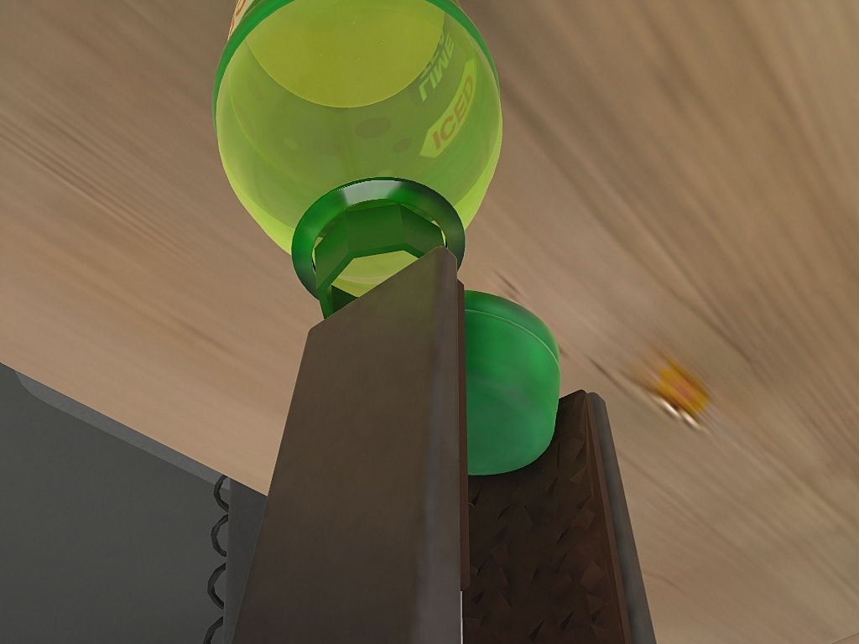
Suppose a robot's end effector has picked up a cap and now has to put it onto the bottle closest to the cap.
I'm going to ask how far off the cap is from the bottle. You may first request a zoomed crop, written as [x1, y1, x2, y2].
[210, 80, 650, 520]
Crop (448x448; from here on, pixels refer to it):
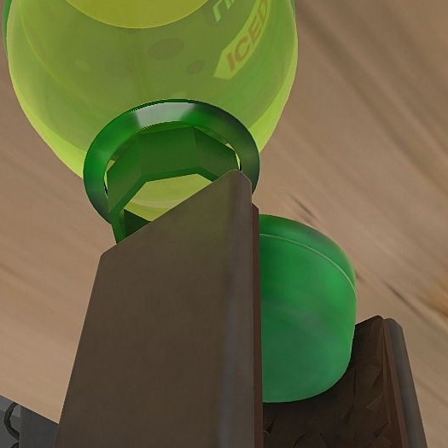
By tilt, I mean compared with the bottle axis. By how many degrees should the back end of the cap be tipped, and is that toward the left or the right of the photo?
19°, toward the right.
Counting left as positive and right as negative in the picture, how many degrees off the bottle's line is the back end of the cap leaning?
19°
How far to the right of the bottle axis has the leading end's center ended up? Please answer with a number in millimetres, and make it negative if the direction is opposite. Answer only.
+11.8
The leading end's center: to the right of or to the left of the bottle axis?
right
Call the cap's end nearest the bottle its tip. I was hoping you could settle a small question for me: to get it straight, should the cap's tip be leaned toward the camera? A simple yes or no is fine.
No
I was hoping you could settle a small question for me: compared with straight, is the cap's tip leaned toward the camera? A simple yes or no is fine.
Yes
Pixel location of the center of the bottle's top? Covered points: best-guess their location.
(180, 223)
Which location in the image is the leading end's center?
(263, 275)
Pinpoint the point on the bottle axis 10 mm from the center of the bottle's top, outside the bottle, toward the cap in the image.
(186, 264)
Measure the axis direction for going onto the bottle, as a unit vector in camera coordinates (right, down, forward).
[-0.14, -0.68, 0.72]
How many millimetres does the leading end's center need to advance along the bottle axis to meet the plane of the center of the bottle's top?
14.6 mm
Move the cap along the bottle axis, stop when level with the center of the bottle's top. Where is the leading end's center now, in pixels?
(249, 215)
